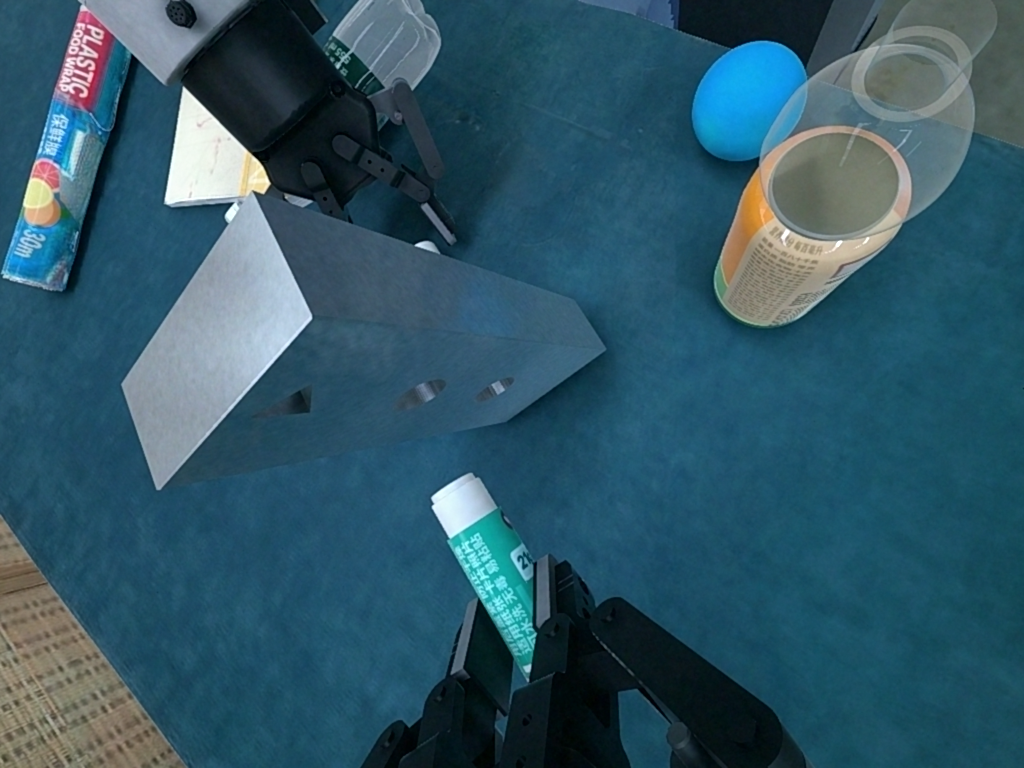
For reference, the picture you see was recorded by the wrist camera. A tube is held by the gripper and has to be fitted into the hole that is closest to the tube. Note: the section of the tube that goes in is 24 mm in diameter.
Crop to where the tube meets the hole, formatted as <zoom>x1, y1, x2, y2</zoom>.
<zoom>190, 330, 600, 740</zoom>
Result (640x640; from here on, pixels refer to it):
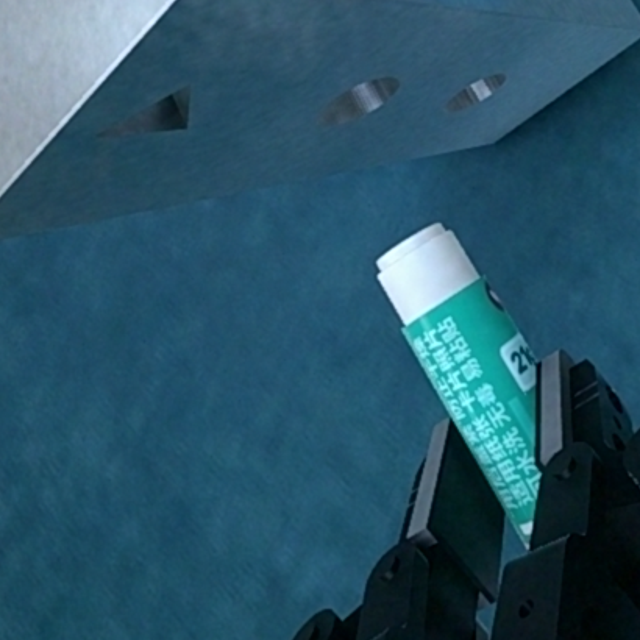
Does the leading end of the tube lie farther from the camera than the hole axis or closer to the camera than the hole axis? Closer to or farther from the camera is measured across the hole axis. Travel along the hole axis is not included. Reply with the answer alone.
Closer
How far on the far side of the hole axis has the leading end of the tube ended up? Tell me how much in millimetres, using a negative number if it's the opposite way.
-3
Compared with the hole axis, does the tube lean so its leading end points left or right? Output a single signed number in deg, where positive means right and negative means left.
-3
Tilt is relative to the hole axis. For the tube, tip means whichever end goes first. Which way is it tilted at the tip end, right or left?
left
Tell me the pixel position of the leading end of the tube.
(408, 242)
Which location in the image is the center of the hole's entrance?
(358, 102)
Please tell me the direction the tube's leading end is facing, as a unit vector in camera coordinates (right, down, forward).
[-0.54, -0.82, 0.21]
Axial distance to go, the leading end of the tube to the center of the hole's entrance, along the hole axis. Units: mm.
41 mm
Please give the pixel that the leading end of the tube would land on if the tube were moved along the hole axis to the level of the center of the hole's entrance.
(339, 107)
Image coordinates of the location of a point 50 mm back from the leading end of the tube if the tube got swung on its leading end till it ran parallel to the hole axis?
(505, 430)
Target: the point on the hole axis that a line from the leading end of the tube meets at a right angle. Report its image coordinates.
(427, 234)
